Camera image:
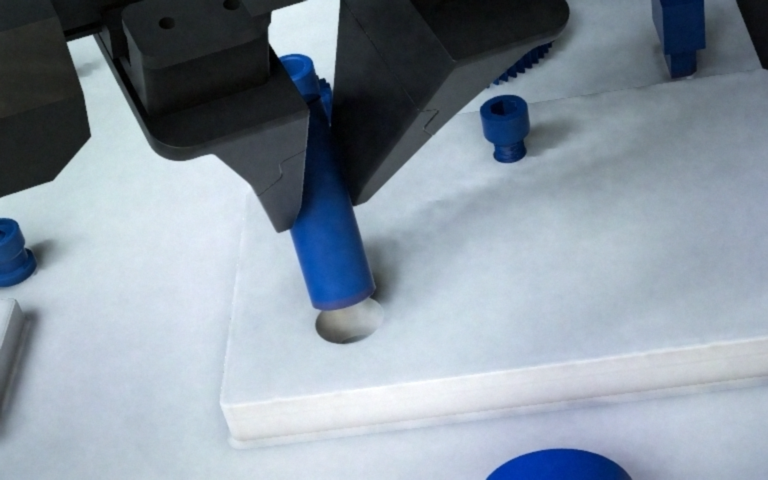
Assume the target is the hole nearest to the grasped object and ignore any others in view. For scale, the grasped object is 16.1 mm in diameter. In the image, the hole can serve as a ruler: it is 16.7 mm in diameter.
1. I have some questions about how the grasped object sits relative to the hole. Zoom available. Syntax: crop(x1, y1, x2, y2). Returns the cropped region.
crop(220, 190, 490, 460)
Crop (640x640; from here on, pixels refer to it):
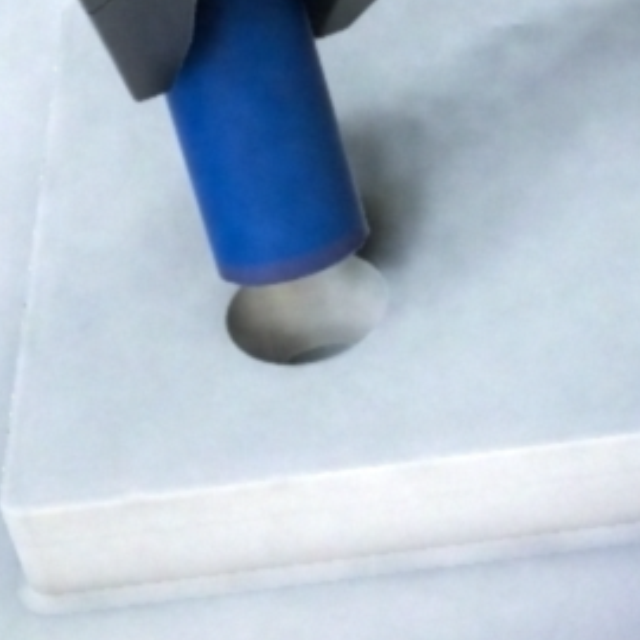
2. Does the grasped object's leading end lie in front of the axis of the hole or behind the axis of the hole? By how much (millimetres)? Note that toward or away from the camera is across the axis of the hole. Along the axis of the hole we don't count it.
0 mm
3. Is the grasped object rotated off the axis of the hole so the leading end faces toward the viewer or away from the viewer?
Toward
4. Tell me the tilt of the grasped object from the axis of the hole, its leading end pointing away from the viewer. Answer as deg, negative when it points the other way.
-23
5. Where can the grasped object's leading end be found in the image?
(294, 255)
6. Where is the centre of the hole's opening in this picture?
(306, 305)
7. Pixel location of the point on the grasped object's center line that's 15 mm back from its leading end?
(254, 120)
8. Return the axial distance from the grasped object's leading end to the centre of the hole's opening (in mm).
7
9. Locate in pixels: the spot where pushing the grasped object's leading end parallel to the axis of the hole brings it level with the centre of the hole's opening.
(308, 306)
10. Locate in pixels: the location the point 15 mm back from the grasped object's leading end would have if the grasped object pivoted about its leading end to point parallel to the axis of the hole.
(264, 145)
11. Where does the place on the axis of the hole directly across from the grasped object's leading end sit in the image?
(292, 255)
